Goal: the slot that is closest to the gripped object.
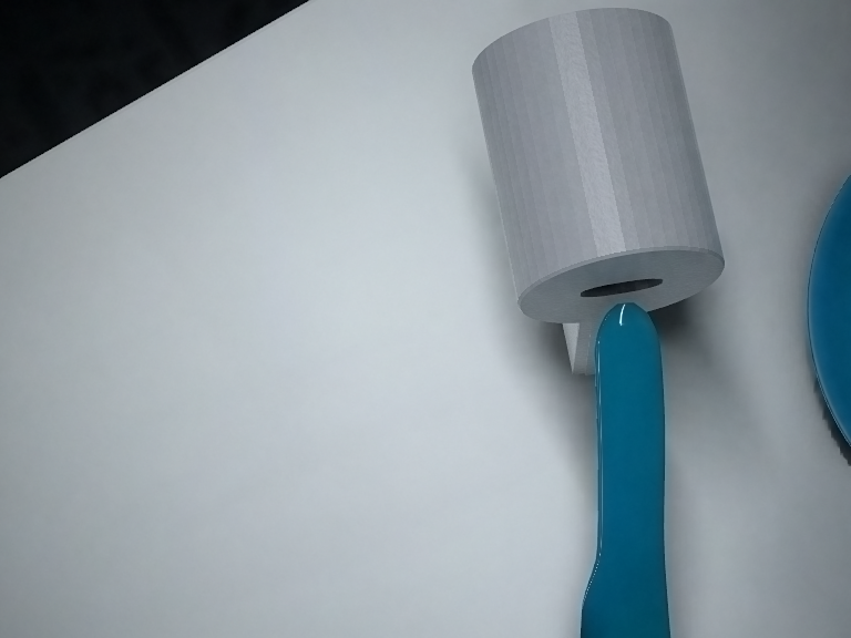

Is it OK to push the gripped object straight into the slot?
Not yet. Swing the gripped object's rear end 11° right and 24° to the near side, pivoting on its leading end. Then slide it straight in.
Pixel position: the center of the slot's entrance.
[621, 287]
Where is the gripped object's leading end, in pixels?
[626, 303]
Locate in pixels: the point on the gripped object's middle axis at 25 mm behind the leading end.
[629, 443]
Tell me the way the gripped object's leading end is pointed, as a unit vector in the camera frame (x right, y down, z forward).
[-0.03, -0.99, -0.12]
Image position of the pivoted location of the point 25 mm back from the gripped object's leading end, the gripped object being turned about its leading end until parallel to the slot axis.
[655, 438]
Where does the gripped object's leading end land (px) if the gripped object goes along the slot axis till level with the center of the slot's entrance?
[623, 287]
